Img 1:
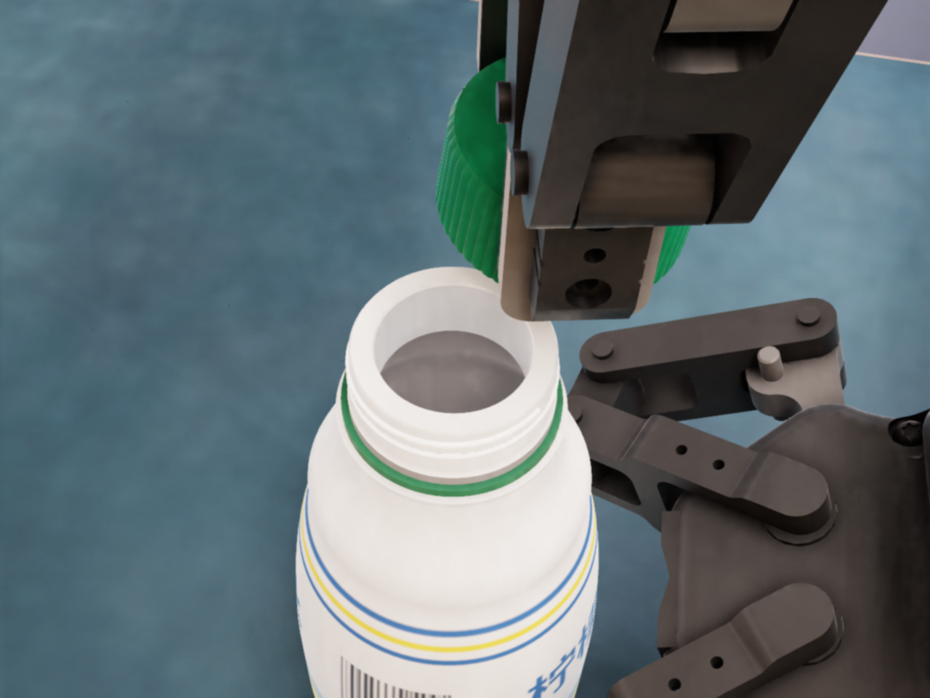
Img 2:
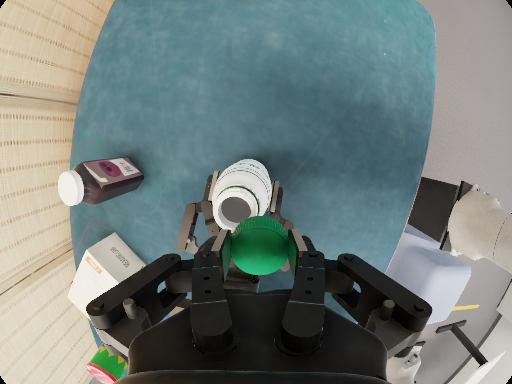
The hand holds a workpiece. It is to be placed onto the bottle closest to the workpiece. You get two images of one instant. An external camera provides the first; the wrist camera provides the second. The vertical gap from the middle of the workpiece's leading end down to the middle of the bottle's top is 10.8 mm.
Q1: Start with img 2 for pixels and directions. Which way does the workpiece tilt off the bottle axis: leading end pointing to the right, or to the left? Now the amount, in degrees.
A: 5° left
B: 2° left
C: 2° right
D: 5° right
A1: B
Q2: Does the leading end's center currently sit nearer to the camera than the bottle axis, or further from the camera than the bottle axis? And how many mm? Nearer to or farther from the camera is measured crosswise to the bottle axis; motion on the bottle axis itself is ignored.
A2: 14.4 mm further
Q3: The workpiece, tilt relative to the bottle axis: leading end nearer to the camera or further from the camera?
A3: nearer
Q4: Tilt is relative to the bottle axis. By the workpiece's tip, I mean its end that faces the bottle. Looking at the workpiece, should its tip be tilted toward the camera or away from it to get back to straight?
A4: away
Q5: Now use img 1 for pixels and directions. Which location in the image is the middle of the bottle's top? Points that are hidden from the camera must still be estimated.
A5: [453, 345]
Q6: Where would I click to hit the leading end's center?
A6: [561, 207]
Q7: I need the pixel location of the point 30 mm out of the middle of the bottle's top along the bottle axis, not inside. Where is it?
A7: [456, 220]
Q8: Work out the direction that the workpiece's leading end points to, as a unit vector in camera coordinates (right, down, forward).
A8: [-0.14, 0.60, 0.79]
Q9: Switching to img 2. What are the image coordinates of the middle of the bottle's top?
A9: [234, 212]
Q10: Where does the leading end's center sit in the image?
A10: [259, 240]
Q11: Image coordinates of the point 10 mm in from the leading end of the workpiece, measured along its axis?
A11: [259, 248]
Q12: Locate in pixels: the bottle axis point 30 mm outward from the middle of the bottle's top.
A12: [228, 226]
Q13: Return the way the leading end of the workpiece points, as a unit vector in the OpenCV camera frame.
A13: [0.02, -0.31, 0.95]
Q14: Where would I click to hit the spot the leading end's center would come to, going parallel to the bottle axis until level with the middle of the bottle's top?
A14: [259, 235]
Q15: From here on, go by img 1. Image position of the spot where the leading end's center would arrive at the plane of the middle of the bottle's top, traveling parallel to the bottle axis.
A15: [555, 249]
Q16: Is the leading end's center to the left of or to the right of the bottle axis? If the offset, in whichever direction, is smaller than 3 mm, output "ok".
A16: right
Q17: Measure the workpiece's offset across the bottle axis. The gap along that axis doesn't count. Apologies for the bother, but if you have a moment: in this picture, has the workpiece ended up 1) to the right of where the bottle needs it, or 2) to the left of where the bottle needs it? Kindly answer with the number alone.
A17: 1
